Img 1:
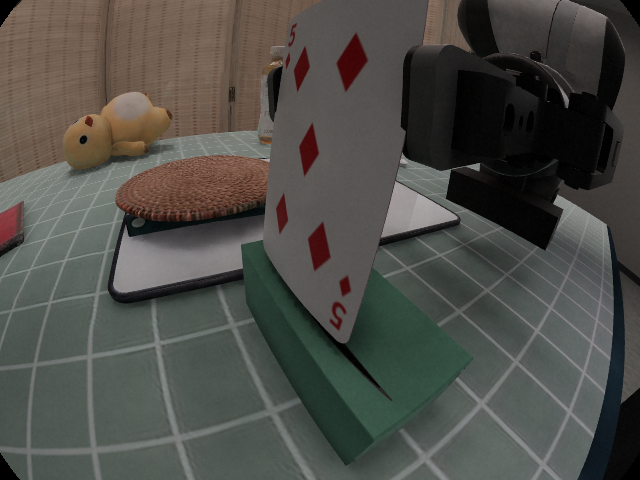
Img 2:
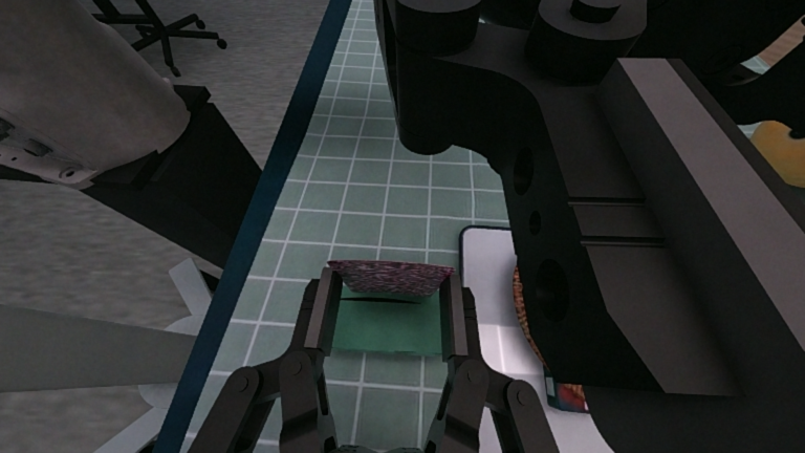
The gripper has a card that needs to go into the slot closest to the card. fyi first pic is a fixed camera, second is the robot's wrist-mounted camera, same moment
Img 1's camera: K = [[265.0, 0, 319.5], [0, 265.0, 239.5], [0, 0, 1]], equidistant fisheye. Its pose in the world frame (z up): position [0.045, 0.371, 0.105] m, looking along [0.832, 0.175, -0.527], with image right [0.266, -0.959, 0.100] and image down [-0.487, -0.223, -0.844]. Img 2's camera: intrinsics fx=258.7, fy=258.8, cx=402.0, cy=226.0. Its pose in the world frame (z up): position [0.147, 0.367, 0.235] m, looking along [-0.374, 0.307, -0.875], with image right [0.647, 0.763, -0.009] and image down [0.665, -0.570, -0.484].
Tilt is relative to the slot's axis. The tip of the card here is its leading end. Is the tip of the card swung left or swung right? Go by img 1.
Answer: It's swung left.
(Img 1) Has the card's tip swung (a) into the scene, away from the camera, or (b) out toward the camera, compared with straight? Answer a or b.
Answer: b
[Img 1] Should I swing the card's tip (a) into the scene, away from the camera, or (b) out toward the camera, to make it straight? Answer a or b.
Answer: a
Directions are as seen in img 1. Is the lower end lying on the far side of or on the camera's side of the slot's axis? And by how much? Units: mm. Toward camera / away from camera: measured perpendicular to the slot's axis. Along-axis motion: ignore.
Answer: far side, 7.9 mm
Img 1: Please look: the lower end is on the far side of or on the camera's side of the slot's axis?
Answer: far side
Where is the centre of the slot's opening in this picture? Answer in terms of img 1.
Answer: (319, 319)
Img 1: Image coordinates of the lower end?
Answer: (292, 287)
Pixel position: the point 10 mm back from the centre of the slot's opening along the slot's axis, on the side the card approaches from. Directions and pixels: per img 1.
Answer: (322, 296)
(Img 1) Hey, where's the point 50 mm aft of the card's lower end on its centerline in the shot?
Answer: (315, 121)
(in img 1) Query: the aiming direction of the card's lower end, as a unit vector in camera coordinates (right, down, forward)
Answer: [-0.15, 0.89, 0.44]
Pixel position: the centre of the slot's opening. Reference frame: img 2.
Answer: (375, 299)
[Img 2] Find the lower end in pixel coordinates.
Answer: (391, 294)
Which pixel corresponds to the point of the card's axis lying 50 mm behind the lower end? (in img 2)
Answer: (391, 279)
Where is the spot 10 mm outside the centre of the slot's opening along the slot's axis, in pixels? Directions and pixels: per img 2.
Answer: (374, 296)
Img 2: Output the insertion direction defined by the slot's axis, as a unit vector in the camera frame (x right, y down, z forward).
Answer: [0.01, 0.48, 0.88]
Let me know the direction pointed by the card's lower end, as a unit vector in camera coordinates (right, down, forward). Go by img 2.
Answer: [-0.04, 0.39, 0.92]
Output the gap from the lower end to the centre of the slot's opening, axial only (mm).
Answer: 4.8 mm
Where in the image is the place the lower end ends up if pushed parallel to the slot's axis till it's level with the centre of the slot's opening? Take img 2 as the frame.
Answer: (391, 295)
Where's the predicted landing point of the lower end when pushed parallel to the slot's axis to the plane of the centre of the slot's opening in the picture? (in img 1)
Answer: (291, 298)
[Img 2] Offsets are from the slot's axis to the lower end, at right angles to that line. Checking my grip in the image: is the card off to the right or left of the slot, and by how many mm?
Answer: Right, 11.8 mm
